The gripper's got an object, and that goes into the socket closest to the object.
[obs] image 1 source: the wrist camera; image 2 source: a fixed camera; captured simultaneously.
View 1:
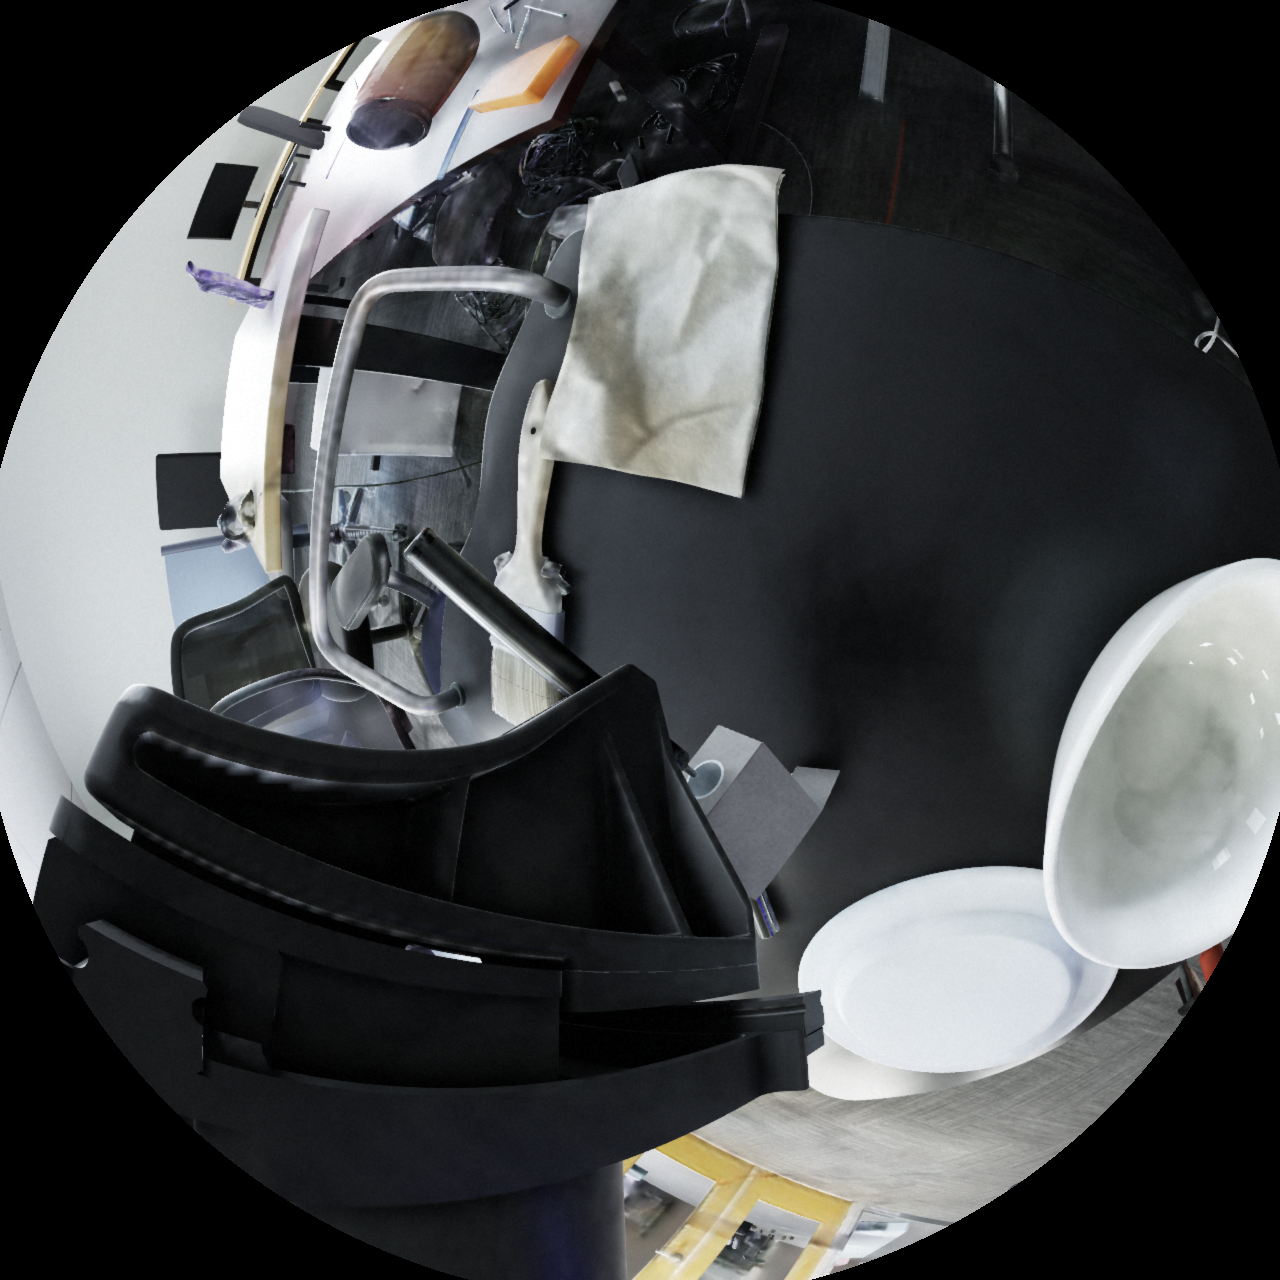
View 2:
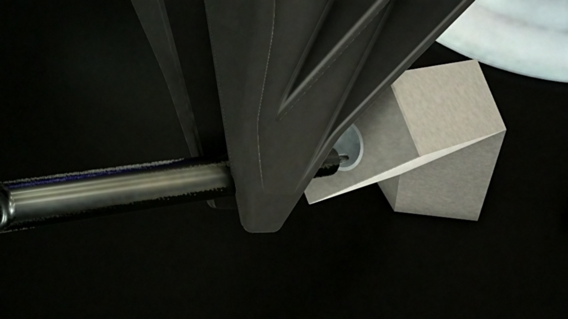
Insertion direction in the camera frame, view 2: [0.64, -0.17, 0.75]
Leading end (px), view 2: [347, 157]
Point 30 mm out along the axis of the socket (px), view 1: [644, 723]
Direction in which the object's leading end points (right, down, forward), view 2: [0.62, -0.08, 0.78]
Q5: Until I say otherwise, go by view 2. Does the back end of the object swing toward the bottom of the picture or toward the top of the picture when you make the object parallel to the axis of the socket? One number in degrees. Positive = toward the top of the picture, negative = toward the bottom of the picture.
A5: -4
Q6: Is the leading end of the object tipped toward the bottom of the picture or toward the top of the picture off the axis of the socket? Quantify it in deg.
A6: 4° down
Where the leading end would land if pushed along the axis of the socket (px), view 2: [347, 157]
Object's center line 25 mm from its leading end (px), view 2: [289, 165]
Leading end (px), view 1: [695, 775]
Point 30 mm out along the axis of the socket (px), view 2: [267, 163]
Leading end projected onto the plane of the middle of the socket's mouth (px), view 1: [696, 775]
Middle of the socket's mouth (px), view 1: [704, 779]
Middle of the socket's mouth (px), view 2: [341, 144]
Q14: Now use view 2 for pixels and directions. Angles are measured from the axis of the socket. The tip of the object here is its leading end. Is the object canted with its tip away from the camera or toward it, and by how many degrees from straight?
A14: Tip away from the camera, 3°
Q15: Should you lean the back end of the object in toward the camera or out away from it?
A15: away
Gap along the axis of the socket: 0 mm
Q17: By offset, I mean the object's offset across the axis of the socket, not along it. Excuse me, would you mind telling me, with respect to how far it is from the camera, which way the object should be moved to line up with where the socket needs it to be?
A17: Farther from the camera
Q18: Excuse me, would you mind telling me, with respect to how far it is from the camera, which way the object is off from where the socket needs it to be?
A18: Too near the camera
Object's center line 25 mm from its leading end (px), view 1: [646, 737]
